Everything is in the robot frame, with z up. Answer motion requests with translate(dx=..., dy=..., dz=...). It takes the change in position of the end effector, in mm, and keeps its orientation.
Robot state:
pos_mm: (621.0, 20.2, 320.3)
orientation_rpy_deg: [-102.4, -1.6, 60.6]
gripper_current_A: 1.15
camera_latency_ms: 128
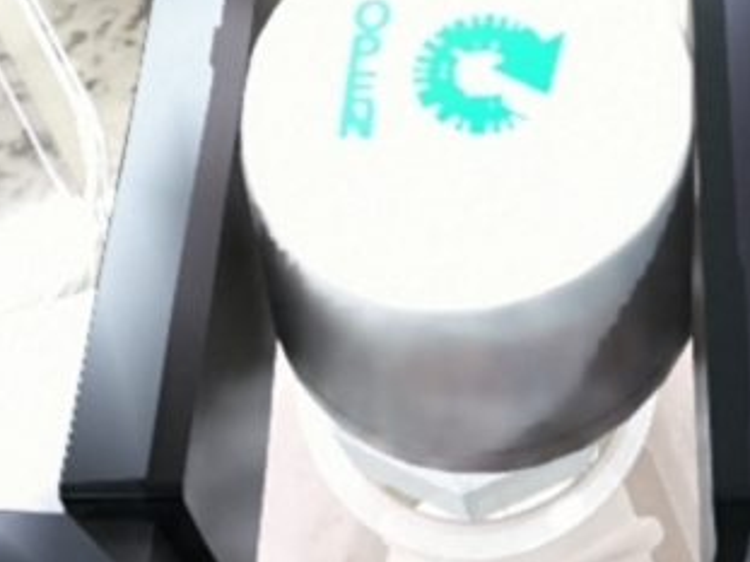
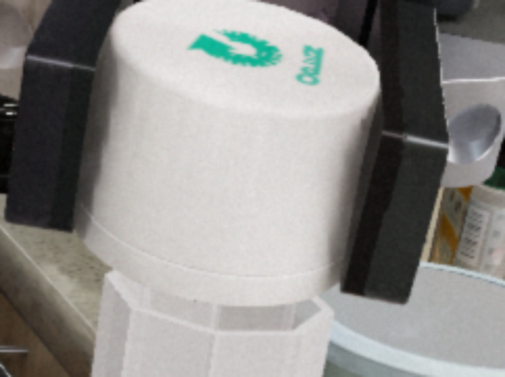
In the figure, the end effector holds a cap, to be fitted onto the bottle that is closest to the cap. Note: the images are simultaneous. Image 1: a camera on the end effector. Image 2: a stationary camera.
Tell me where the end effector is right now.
(621.0, 20.2, 320.3)
